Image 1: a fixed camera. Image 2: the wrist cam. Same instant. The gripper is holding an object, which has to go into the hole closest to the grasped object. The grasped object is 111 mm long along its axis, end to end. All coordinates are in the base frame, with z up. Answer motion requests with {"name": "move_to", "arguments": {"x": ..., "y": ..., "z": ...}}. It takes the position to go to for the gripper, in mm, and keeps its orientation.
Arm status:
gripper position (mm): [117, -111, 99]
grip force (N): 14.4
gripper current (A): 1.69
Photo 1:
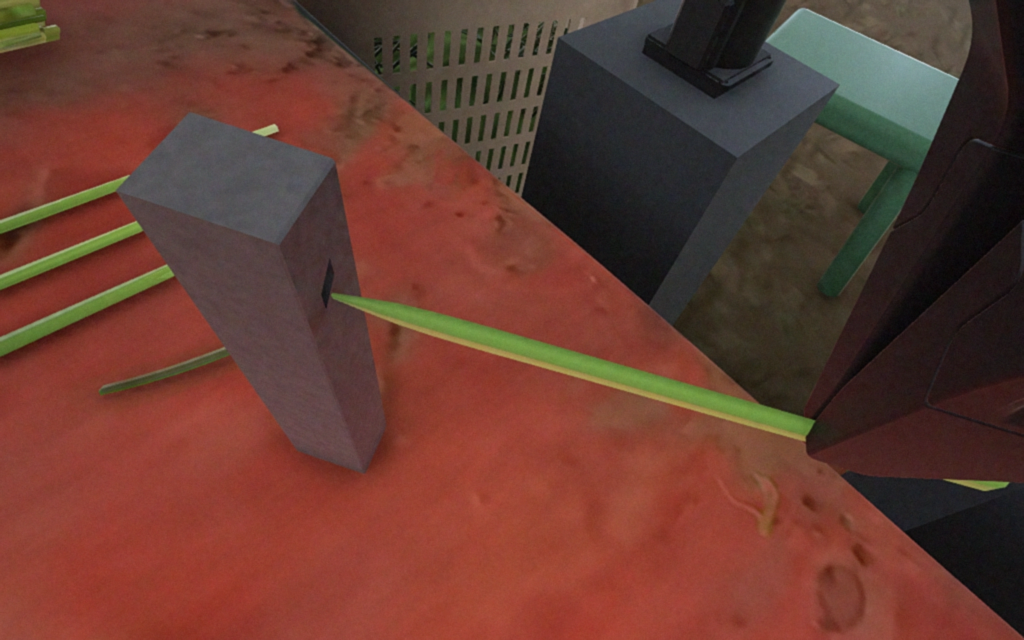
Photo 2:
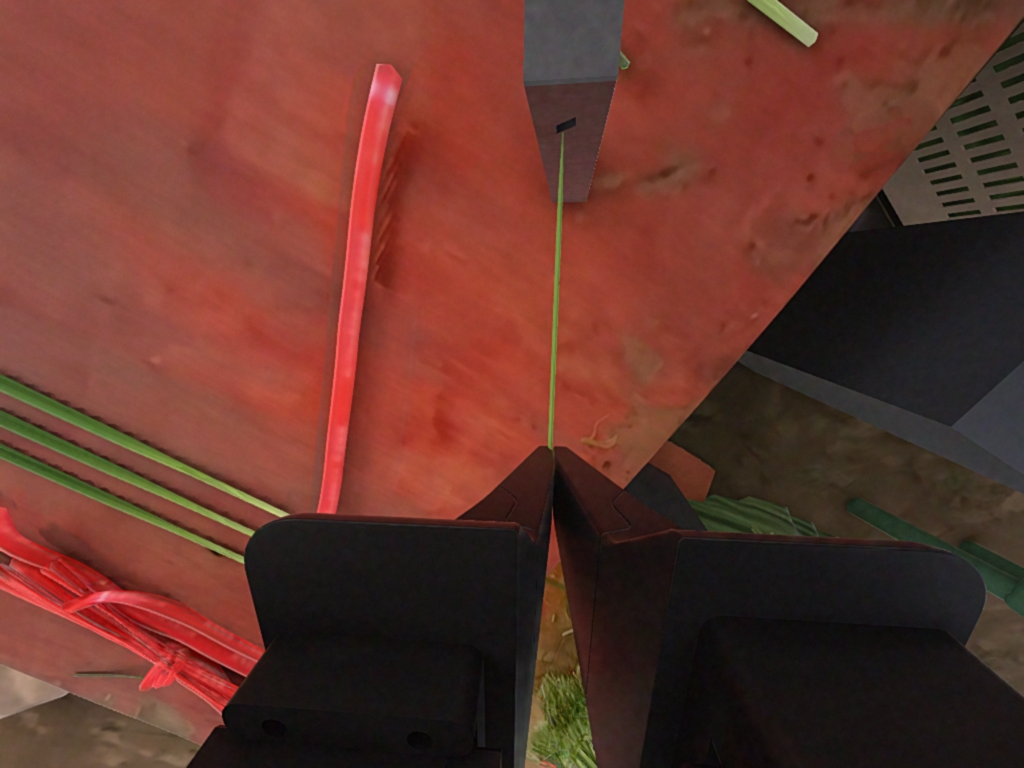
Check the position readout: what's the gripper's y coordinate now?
-111
